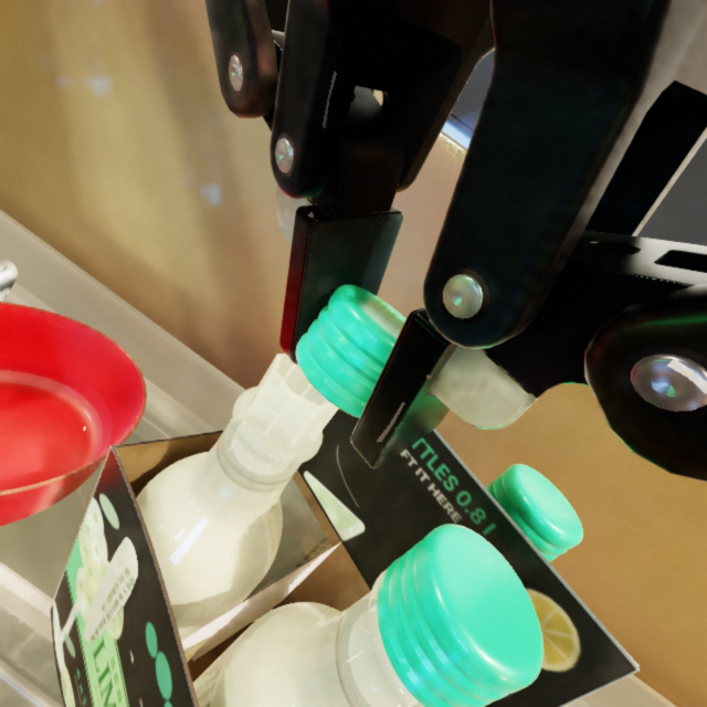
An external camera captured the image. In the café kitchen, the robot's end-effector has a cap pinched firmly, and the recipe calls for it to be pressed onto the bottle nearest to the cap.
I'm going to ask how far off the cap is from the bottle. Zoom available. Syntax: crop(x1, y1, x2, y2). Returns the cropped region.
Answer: crop(170, 280, 450, 560)
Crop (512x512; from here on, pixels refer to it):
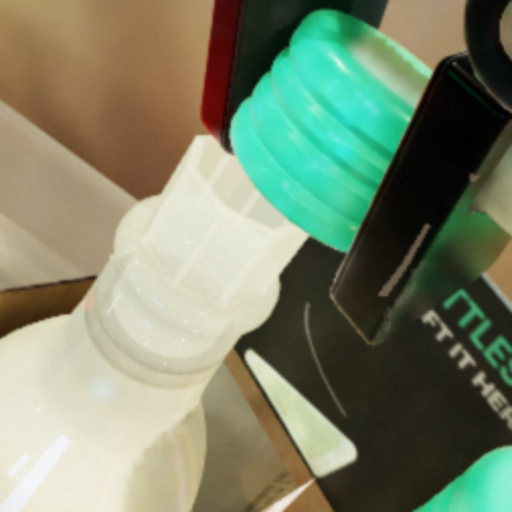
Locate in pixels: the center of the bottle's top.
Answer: (255, 181)
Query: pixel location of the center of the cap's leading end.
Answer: (316, 182)
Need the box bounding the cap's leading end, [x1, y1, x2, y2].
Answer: [225, 112, 400, 263]
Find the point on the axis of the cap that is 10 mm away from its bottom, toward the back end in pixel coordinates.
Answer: (366, 122)
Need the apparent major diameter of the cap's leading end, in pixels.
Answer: 212
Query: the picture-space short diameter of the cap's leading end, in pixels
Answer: 89
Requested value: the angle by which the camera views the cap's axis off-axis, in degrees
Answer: 66
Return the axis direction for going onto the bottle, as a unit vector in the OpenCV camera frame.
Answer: [-0.53, 0.74, 0.42]
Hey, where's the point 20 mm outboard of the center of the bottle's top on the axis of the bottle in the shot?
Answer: (333, 66)
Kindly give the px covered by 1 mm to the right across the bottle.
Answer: 7.4
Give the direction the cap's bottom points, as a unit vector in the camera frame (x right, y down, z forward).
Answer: [-0.58, 0.74, 0.34]
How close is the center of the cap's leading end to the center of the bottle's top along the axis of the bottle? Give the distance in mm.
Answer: 8.6 mm
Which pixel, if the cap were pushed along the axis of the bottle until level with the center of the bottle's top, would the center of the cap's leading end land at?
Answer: (281, 230)
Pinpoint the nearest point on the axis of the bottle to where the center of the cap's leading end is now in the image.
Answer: (287, 135)
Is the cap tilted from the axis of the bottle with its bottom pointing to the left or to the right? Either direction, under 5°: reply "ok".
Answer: ok
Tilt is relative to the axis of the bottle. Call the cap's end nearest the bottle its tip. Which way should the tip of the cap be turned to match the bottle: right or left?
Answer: Right
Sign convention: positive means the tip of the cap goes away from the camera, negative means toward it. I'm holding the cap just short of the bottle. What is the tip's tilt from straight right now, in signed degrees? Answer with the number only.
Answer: -5
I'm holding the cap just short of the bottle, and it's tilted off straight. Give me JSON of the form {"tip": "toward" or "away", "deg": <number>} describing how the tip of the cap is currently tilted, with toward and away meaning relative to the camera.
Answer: {"tip": "toward", "deg": 5}
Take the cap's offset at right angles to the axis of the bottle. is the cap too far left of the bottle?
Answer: no
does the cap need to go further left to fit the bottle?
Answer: yes
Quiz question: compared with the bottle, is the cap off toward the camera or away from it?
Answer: Toward it
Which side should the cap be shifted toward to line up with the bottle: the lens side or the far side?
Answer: the far side
